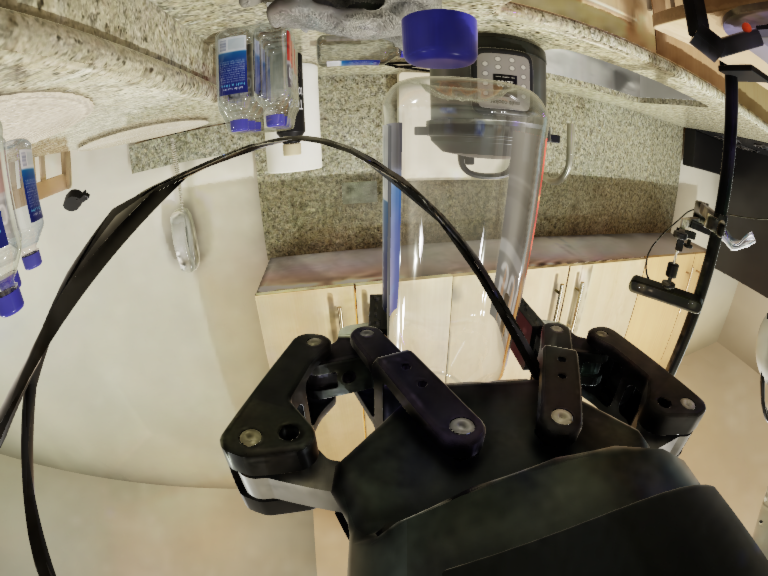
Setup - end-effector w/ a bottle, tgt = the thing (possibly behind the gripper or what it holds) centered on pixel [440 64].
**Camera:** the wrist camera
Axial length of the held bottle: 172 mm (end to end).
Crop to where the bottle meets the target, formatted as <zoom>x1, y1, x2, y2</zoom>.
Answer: <zoom>340, 0, 640, 300</zoom>
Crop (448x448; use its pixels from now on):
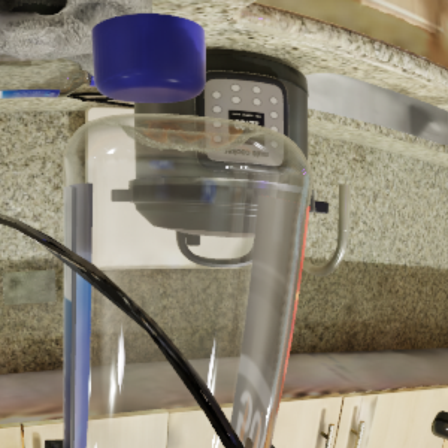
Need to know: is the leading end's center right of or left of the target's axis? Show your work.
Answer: Leading end at [185, 124], target at [150, 96]
Gap along the axis ≈ 9.3 mm
Pushed straight on, it lands at [184, 91]
Its miss has a component of 34.2 px right
Scale that way ≈ 3.73 px/mm
Offset = 34.2 / 3.73 = 9.2 mm
=> right
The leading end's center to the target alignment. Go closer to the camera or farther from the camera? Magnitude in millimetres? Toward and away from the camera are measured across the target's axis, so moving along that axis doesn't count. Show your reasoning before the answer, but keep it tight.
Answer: Leading end at [185, 124], target at [150, 96]
Gap along the axis ≈ 9.3 mm
Pushed straight on, it lands at [184, 91]
Its miss has a component of 5.4 px closer to the camera
Scale that way ≈ 0.74 px/mm
Offset = 5.4 / 0.74 = 7.3 mm
=> 7.3 mm farther
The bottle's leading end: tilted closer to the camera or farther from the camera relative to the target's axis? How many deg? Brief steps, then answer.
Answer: Leading end at [185, 124]
50 mm back along its center line: [176, 302]
If it were straight, that would be at [184, 305]
The difference has a component of 2.1 px farther from the camera
At about 0.68 px/mm, that's 2.1 / 0.68 = 3.1 mm
Its tail end leans asin(3.1 / 50) = 4° that way, so its leading end points closer to the camera
=> 4 degrees closer
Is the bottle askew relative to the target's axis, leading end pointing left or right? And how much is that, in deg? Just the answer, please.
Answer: 3 degrees right
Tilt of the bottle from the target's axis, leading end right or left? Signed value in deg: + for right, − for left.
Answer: 3
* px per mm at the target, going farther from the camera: 0.7
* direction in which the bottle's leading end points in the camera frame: [0.00, -0.88, -0.48]
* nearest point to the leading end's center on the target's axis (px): [151, 127]
